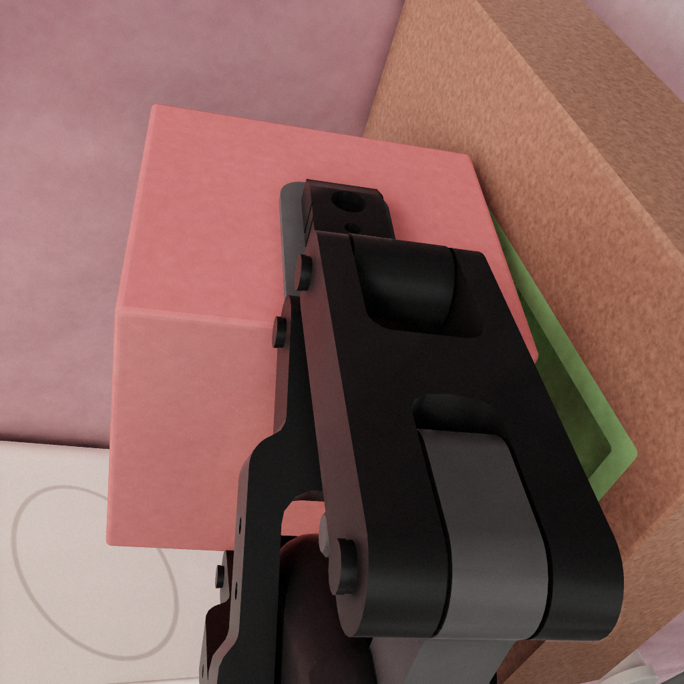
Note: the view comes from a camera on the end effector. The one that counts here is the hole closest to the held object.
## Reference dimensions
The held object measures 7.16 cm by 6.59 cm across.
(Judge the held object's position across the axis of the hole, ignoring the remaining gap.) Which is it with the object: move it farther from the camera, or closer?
Move it farther from the camera, 5.3 mm.

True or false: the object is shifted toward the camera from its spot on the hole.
True

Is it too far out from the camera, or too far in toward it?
Too far in toward the camera, 5.3 mm.

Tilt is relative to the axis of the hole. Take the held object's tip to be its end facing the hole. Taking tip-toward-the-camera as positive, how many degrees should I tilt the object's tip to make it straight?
-8 degrees

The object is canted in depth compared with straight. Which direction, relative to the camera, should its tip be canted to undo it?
Away from the camera

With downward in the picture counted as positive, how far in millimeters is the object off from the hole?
-16.2 mm

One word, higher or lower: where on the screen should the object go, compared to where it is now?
lower

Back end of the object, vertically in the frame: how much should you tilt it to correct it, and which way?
8°, down

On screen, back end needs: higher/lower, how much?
Lower, 8°

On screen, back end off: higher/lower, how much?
Higher, 8°
